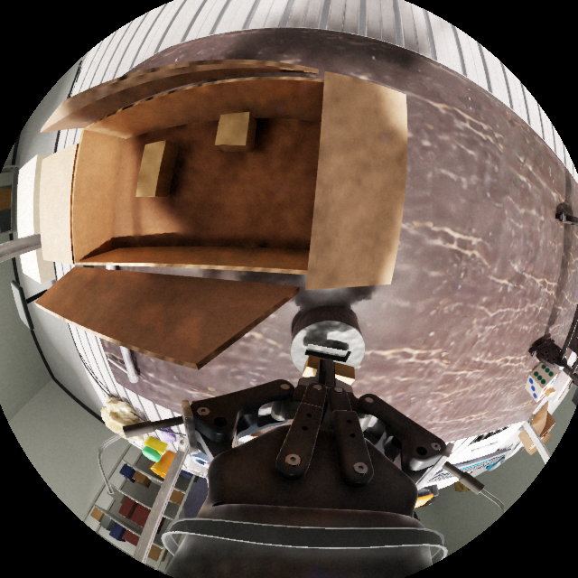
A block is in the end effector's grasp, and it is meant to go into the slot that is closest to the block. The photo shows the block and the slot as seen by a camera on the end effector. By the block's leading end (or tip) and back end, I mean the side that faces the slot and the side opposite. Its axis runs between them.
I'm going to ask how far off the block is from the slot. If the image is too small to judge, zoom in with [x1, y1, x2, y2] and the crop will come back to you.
[270, 290, 370, 390]
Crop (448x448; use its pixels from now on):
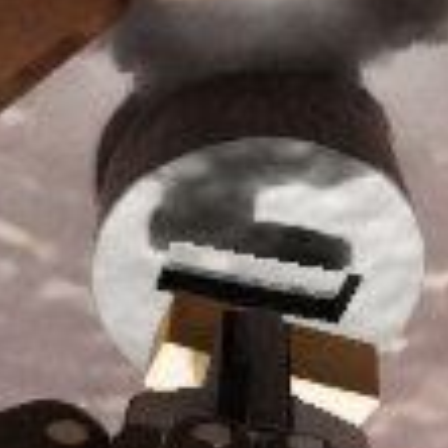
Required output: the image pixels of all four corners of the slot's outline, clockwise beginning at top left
[169, 238], [363, 275], [342, 325], [154, 289]
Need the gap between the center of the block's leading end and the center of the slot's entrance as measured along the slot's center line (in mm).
23
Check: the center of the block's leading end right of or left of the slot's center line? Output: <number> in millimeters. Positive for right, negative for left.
1
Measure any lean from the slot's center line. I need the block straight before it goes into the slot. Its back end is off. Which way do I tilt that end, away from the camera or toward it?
Toward the camera.
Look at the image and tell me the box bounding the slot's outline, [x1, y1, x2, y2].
[154, 238, 363, 325]
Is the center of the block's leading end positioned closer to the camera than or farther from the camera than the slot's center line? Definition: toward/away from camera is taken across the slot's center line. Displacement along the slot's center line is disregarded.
Closer
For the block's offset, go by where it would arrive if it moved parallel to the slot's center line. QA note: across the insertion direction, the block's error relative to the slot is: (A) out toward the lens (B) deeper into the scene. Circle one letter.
A
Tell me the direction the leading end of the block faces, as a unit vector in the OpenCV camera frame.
[0.21, -0.41, 0.89]
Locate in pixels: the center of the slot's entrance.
[259, 283]
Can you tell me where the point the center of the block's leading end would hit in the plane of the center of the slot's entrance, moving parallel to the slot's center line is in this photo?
[260, 269]
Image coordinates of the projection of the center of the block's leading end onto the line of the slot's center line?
[264, 353]
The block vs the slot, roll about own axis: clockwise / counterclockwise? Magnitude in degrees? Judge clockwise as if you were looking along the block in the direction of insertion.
3 degrees clockwise
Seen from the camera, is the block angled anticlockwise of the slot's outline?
No
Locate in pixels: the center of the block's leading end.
[266, 339]
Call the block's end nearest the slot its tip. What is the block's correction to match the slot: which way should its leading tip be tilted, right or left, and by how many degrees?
Left, 6 degrees
